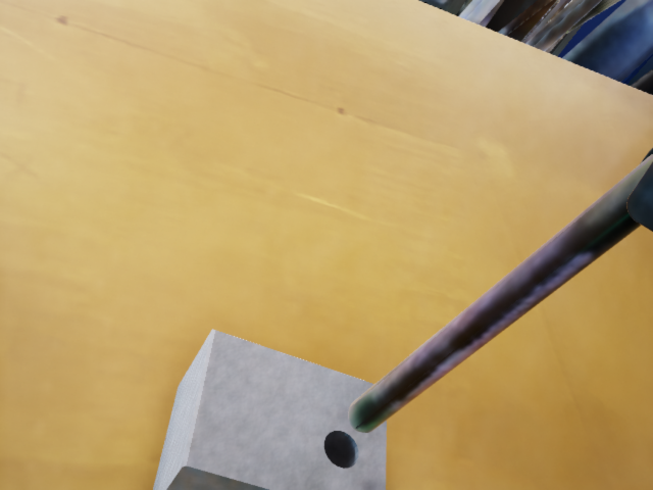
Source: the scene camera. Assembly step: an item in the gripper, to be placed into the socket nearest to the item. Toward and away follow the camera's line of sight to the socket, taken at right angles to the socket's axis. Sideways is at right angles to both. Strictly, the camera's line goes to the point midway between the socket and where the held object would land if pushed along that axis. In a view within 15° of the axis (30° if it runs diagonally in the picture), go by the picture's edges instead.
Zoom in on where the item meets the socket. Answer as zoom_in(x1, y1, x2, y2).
zoom_in(260, 320, 410, 470)
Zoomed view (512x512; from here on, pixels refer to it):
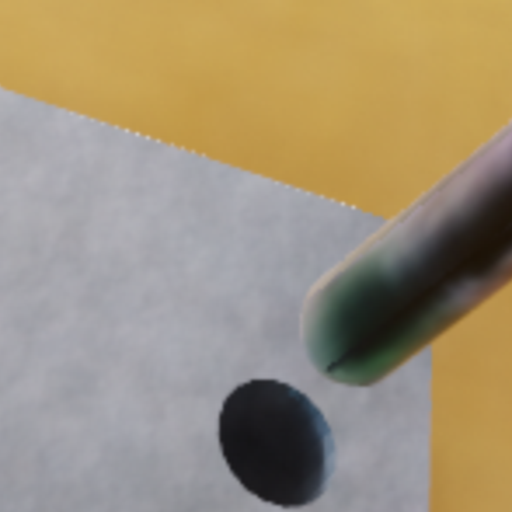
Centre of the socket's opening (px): (277, 442)
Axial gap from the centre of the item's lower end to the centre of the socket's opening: 0.010 m

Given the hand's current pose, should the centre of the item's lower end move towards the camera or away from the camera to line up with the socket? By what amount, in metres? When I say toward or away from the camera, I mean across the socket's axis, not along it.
Towards, 0.003 m

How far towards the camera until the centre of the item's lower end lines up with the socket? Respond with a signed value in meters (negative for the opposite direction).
0.003
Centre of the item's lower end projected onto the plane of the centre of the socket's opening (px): (279, 400)
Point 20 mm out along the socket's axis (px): (396, 320)
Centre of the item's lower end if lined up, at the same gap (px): (333, 385)

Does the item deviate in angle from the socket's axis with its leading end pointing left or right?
Left
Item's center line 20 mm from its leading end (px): (487, 222)
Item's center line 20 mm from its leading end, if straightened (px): (459, 212)
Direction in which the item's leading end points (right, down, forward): [-0.54, 0.58, 0.61]
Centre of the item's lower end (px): (334, 343)
